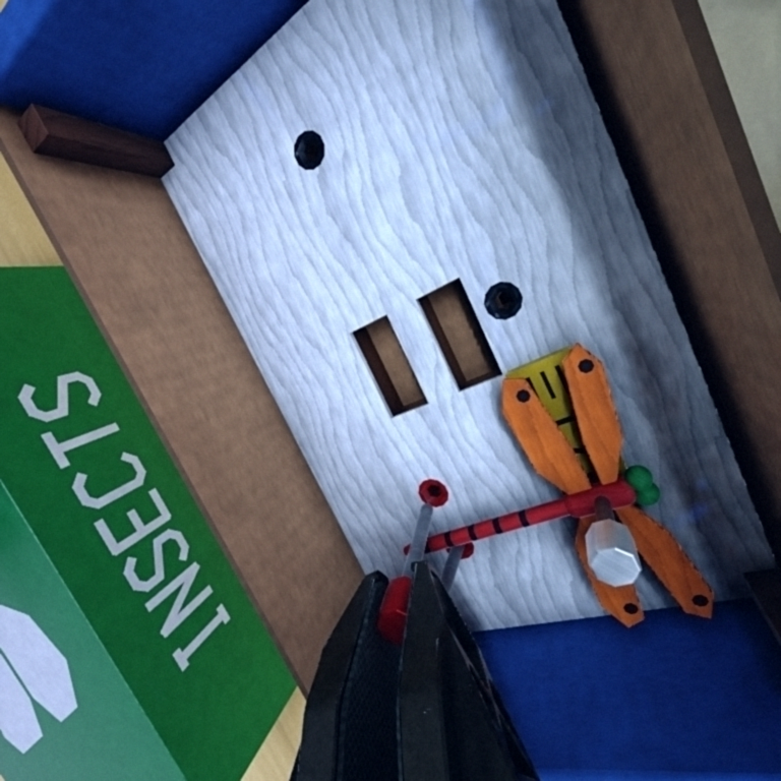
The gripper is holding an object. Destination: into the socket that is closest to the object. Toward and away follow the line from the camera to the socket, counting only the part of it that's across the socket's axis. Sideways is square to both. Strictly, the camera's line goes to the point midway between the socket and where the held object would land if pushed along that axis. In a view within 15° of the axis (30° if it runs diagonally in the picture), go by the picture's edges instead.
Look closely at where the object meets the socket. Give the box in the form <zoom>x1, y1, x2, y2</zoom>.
<zoom>370, 460, 480, 570</zoom>
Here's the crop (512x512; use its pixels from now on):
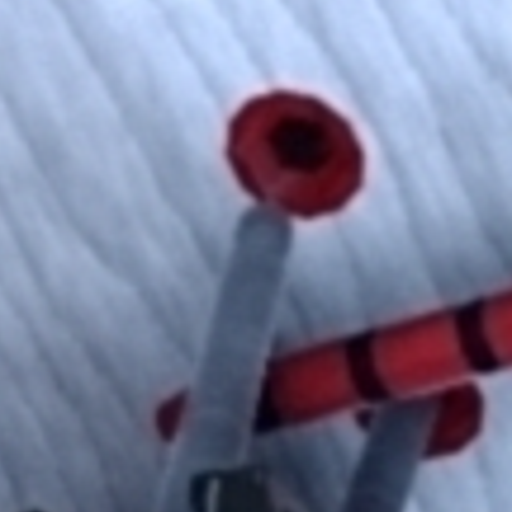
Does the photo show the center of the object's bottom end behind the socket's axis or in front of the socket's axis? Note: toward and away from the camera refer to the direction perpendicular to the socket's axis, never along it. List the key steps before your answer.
Leading end at [270, 209], socket at [294, 154]
Gap along the axis ≈ 3.3 mm
Pushed straight in, it lands at [282, 185]
Its miss has a component of 32.9 px away from the viewer
Scale that way ≈ 12.02 px/mm
Offset = 32.9 / 12.02 = 2.7 mm
Answer: behind
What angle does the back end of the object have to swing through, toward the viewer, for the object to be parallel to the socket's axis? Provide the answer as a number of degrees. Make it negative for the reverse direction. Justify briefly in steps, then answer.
Leading end at [270, 209]
20 mm back along its center line: [227, 378]
If it were straight, that would be at [182, 379]
The difference has a component of 21.2 px toward the viewer
At about 13.37 px/mm, that's 21.2 / 13.37 = 1.6 mm
Its back end leans asin(1.6 / 20) = 5° that way, so its leading end points away from the viewer
Answer: -5
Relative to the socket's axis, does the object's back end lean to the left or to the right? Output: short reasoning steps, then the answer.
Leading end at [270, 209]
20 mm back along its center line: [227, 378]
If it were straight, that would be at [182, 379]
The difference has a component of 39.8 px to the right
At about 17.12 px/mm, that's 39.8 / 17.12 = 2.3 mm
Its back end leans asin(2.3 / 20) = 7° that way, so its leading end points to the left
Answer: right
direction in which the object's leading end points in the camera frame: [0.21, -0.26, 0.94]
